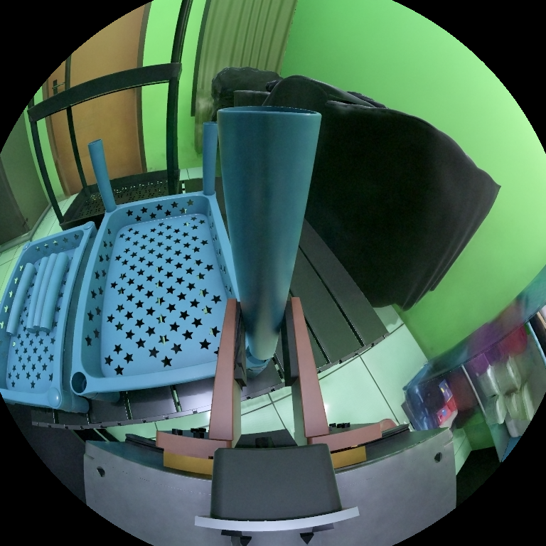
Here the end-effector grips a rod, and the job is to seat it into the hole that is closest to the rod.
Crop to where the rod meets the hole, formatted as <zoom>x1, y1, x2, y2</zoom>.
<zoom>210, 280, 310, 380</zoom>
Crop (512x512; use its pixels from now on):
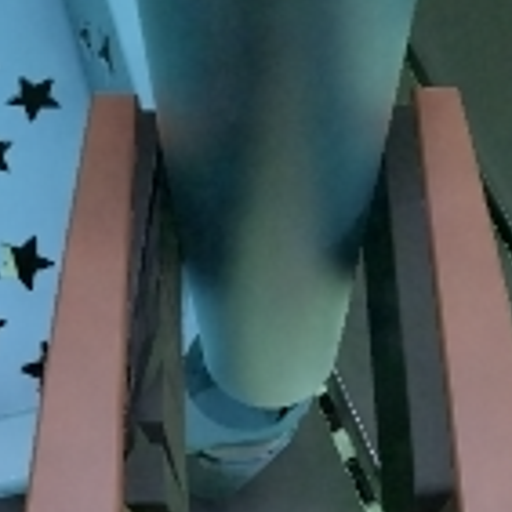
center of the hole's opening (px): (244, 372)
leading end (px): (269, 349)
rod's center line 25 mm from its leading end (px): (270, 275)
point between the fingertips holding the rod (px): (275, 172)
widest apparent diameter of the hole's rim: 122 px
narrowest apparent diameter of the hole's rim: 112 px
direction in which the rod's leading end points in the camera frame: [-0.05, 0.65, 0.76]
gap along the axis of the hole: 2.88 cm
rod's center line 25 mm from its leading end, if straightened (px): (298, 278)
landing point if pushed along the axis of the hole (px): (246, 406)

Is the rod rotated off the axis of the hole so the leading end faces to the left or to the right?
right

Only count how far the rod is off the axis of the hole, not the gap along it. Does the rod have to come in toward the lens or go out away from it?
out
